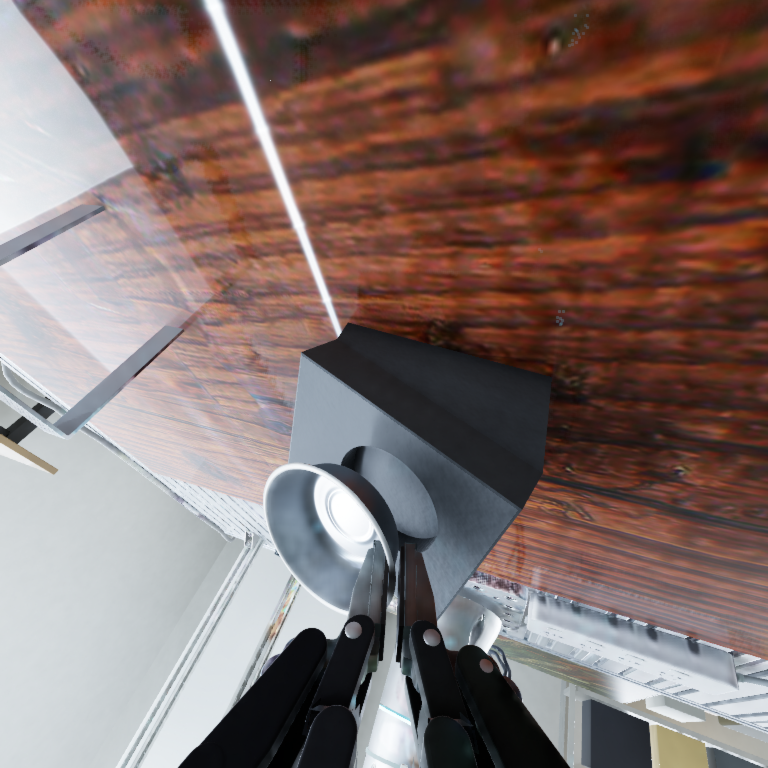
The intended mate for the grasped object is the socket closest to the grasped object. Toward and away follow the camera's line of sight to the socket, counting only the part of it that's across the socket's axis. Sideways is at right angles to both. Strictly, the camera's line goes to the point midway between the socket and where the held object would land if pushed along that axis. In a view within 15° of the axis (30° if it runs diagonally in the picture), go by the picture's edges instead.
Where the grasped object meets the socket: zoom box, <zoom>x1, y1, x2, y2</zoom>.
<zoom>240, 370, 490, 620</zoom>
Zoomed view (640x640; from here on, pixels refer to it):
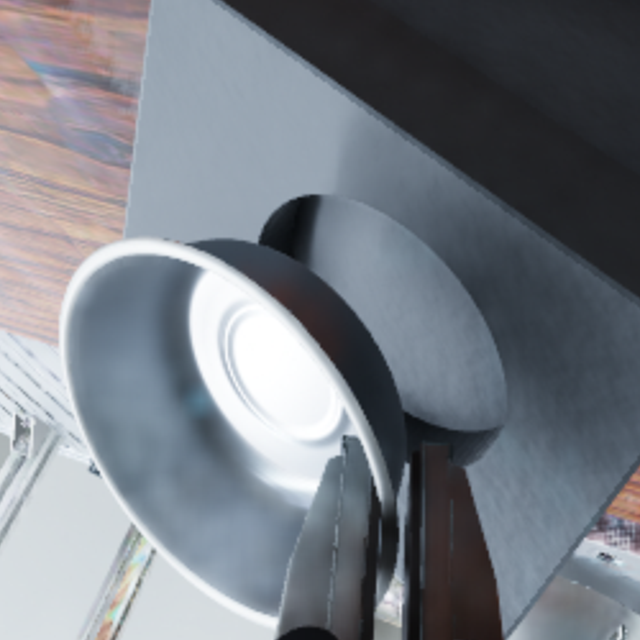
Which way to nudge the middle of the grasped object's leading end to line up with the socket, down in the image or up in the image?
down
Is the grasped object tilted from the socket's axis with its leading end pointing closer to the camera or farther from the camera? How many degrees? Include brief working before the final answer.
Leading end at [283, 371]
20 mm back along its center line: [213, 436]
If it were straight, that would be at [207, 439]
The difference has a component of 6.2 px closer to the camera
At about 2.6 px/mm, that's 6.2 / 2.6 = 2.4 mm
Its rear end leans asin(2.4 / 20) = 7° that way, so its leading end points farther from the camera
Answer: 7° farther
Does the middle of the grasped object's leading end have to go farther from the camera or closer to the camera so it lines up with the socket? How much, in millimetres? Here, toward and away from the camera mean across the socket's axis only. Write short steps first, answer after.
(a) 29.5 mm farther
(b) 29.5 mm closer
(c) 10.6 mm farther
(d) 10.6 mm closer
Leading end at [283, 371], socket at [369, 334]
Gap along the axis ≈ 27.9 mm
Pushed straight in, it lands at [372, 291]
Its miss has a component of 29.6 px closer to the camera
Scale that way ≈ 2.78 px/mm
Offset = 29.6 / 2.78 = 10.6 mm
Answer: c
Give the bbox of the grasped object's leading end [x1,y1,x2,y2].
[178, 239, 406, 497]
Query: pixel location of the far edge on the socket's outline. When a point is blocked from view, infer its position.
[307, 389]
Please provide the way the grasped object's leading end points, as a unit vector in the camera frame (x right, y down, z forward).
[0.54, -0.28, 0.79]
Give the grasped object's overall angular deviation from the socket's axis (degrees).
7
